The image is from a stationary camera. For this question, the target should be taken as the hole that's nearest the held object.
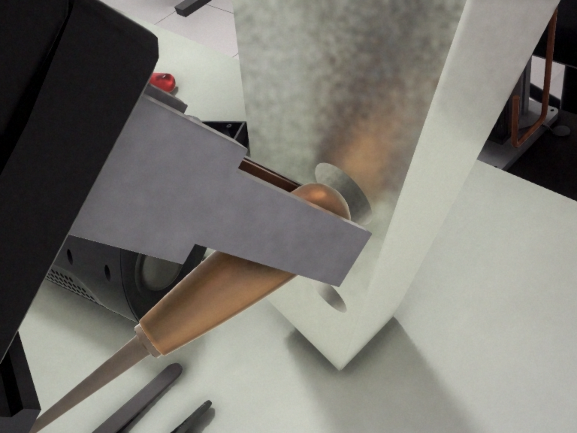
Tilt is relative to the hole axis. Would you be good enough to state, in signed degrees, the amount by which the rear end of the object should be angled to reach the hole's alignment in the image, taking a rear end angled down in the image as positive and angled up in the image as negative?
+5°
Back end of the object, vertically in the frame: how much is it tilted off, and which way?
5°, up
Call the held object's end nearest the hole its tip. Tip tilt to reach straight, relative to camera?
6° away from the camera.
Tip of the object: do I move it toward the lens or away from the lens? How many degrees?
Away from the lens, 6°
